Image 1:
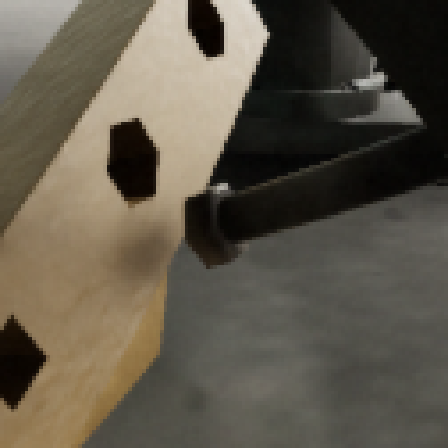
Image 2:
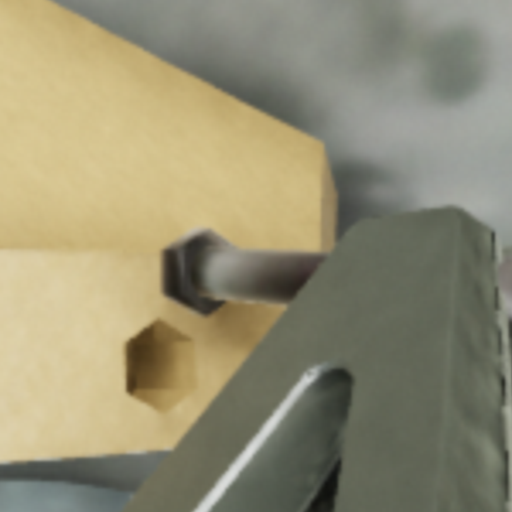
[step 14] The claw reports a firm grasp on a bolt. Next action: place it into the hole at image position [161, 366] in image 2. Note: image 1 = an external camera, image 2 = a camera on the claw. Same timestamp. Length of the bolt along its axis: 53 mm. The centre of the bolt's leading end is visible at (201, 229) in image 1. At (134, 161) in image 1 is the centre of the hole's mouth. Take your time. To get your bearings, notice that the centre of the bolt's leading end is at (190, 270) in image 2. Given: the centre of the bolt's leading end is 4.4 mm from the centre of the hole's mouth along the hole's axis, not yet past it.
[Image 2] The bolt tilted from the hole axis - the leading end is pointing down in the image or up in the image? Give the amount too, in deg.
Up, 6.9 degrees
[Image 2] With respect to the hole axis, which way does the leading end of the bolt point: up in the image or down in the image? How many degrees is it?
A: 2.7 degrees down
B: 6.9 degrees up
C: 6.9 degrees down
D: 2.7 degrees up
B
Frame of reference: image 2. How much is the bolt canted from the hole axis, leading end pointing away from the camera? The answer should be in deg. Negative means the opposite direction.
4.7
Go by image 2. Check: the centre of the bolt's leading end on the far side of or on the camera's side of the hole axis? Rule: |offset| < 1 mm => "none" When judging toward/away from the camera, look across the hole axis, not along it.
Far side
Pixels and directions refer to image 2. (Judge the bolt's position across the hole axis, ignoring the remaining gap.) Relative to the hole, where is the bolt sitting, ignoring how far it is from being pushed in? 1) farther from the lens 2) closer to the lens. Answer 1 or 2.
1
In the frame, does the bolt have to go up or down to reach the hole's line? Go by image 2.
It has to go down in the frame.
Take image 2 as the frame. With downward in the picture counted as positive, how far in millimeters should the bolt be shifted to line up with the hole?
+10 mm
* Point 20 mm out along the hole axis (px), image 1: (293, 130)
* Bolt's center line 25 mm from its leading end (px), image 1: (402, 165)
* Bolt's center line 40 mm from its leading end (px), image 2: (453, 287)
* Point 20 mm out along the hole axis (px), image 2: (283, 360)
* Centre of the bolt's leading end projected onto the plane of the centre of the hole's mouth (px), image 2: (165, 274)
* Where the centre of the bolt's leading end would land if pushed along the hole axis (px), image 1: (170, 232)
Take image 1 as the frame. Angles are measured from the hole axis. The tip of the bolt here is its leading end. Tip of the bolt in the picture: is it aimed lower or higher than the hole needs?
lower
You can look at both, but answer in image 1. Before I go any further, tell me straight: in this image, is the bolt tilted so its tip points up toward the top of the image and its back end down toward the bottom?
No
